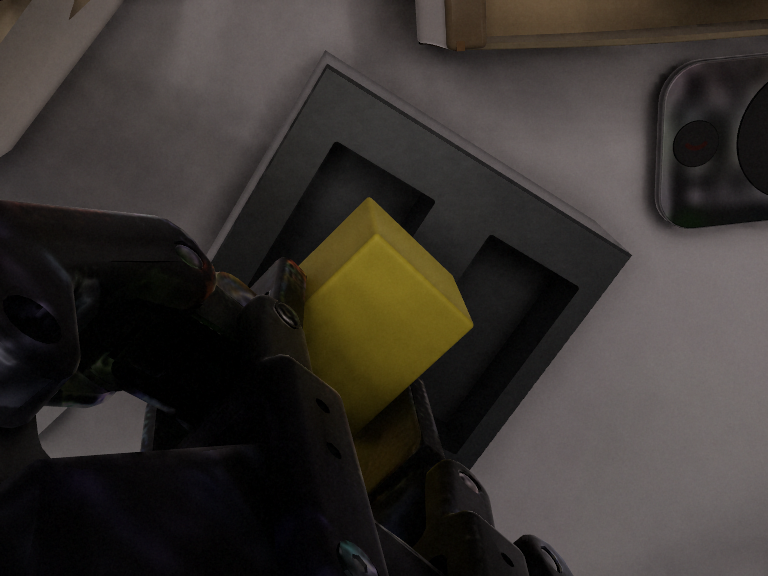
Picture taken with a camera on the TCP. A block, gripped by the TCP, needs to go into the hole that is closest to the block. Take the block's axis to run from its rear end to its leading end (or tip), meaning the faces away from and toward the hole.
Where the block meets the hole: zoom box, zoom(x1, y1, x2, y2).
zoom(120, 30, 550, 460)
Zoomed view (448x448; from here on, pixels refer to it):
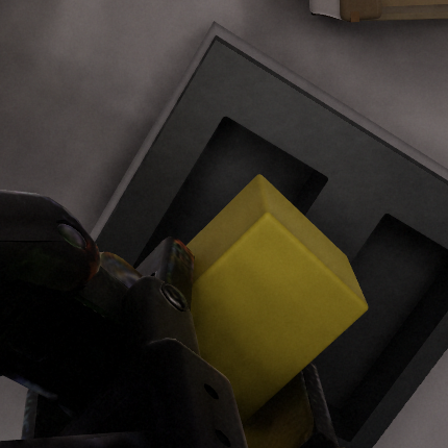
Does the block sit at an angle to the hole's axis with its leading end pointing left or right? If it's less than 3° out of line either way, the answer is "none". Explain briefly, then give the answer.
Leading end at (212, 304)
20 mm back along its center line: (212, 342)
If it were straight, that would be at (214, 344)
The difference has a component of 1.0 px left
At about 4.93 px/mm, that's 1.0 / 4.93 = 0.2 mm
Its rear end leans asin(0.2 / 20) = 1° that way, so its leading end points right
So: none
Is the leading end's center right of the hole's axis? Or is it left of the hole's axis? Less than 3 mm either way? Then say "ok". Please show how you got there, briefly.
Leading end at (212, 304), hole at (213, 249)
Gap along the axis ≈ 20.5 mm
Pushed straight in, it lands at (211, 270)
Its miss has a component of 2.7 px left
Scale that way ≈ 4.07 px/mm
Offset = 2.7 / 4.07 = 0.7 mm
So: ok
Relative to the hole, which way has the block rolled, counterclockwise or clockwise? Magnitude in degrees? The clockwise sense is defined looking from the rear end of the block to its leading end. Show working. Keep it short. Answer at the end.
Across its leading end, its midline runs from (166, 263) to (256, 342)
Matched to the hole, that would run from (158, 274) to (265, 332)
So it's rolled about 13° clockwise
So: Clockwise, 13°
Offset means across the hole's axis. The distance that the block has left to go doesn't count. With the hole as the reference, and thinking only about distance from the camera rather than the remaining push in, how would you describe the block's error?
Further from the camera than the target
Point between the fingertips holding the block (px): (209, 334)
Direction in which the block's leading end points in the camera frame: [-0.07, -0.36, 0.93]
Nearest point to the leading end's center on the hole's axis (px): (214, 281)
